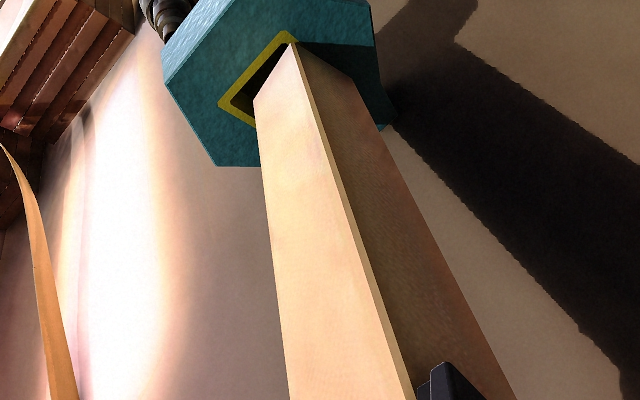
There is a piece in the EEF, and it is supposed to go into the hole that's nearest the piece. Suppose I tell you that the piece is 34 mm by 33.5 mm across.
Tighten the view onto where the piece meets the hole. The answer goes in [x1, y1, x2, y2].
[130, 0, 510, 380]
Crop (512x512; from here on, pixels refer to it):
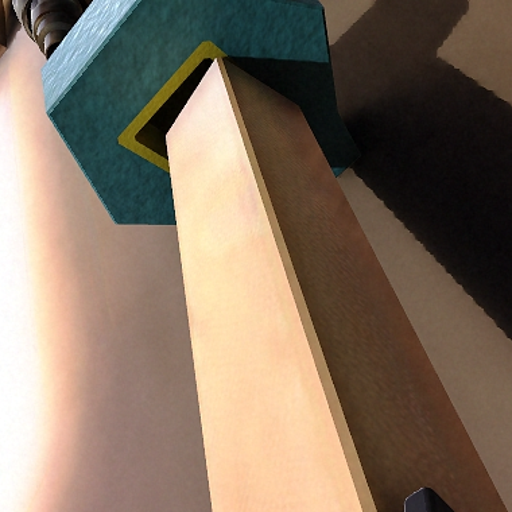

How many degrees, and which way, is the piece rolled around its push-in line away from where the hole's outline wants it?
9° counterclockwise.

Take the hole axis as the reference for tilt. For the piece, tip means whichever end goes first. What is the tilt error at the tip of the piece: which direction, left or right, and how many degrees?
Right, 4°

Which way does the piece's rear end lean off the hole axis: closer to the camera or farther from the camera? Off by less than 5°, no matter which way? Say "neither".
Closer

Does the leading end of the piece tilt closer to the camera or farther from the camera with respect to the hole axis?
Farther

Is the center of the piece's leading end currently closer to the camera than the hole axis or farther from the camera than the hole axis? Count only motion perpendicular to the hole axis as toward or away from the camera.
Closer

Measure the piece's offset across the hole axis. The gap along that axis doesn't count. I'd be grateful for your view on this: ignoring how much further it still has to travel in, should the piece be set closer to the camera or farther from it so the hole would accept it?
farther
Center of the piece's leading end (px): (232, 121)
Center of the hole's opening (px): (209, 127)
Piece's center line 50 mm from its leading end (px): (258, 205)
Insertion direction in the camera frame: [-0.29, -0.72, 0.63]
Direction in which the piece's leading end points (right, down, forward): [-0.17, -0.65, 0.74]
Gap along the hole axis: 3.7 mm
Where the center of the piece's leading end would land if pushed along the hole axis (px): (229, 115)
